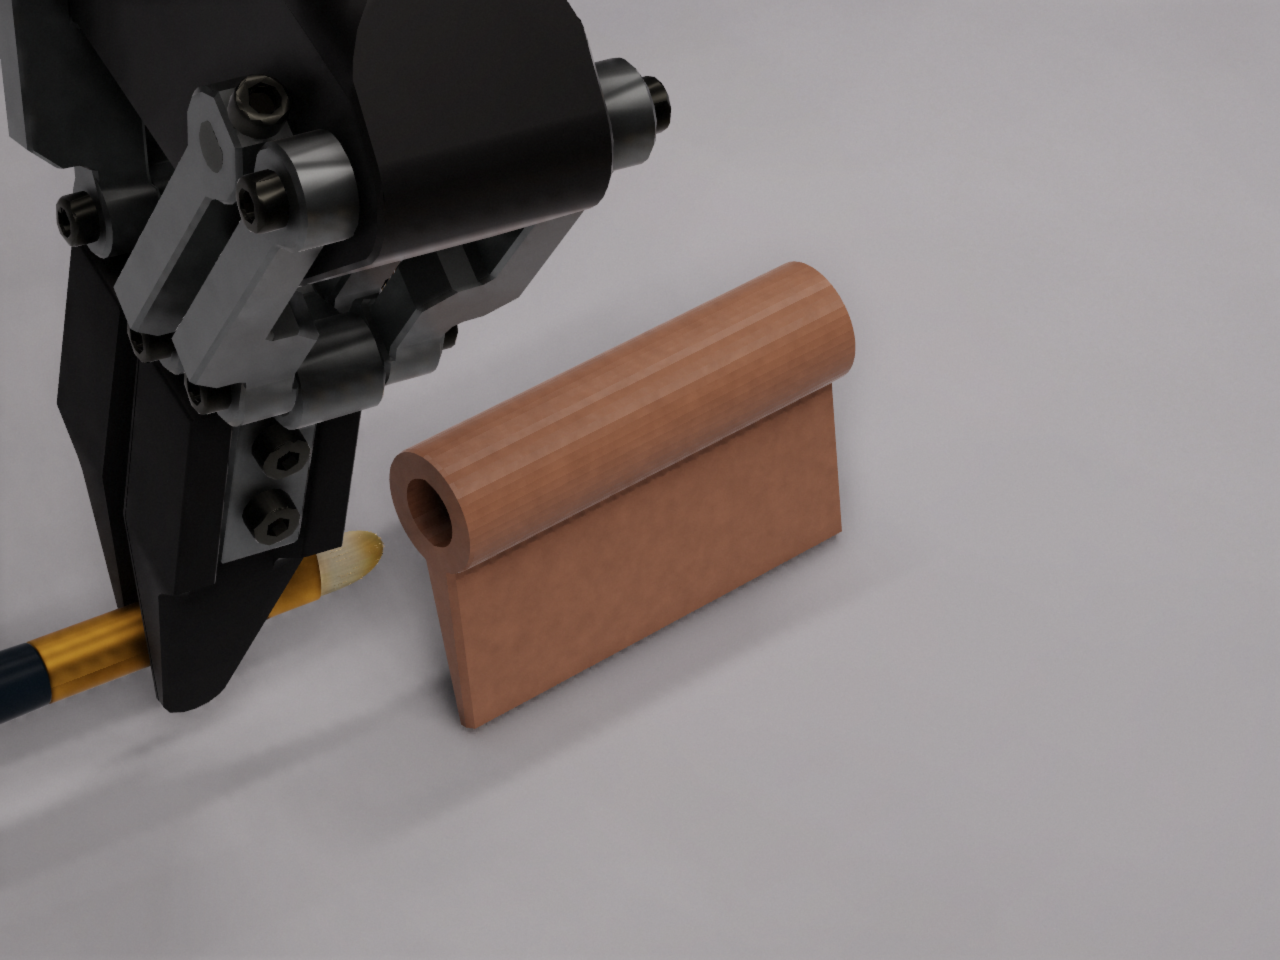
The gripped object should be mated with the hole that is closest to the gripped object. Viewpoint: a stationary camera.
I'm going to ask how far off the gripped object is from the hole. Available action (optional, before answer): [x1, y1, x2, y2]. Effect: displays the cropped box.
[300, 470, 480, 650]
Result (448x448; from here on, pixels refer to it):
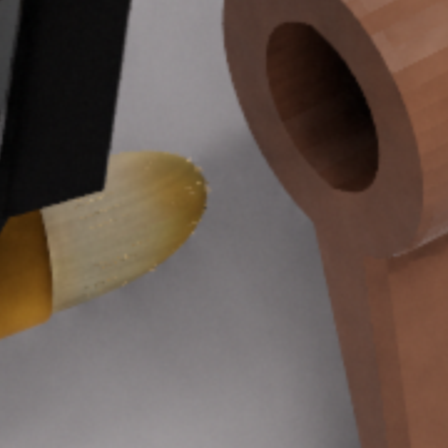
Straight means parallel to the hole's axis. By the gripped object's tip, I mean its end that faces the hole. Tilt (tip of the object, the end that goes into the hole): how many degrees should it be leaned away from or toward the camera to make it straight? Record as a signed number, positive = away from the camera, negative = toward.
5°
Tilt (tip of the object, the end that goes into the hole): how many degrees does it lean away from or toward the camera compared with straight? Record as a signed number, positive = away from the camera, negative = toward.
-5°
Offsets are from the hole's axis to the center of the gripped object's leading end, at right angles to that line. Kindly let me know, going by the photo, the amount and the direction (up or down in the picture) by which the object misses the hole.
Down, 1 mm
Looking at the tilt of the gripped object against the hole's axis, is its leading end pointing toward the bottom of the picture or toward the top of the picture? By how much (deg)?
down, 6°
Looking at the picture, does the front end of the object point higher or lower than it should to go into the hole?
lower
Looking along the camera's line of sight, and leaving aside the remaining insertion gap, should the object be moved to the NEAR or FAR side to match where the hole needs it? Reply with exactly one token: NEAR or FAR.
NEAR
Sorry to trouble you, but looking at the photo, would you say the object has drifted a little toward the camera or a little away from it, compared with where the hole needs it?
away
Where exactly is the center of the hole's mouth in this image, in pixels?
x=322, y=107
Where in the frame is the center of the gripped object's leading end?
x=210, y=184
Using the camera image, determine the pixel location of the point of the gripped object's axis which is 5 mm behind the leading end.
x=116, y=219
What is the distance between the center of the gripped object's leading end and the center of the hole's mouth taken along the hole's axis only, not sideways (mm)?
2 mm
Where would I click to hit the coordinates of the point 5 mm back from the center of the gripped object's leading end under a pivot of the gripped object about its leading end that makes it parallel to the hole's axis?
x=123, y=228
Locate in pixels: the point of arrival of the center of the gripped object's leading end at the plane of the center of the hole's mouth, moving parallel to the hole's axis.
x=253, y=163
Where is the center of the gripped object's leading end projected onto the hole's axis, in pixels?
x=278, y=128
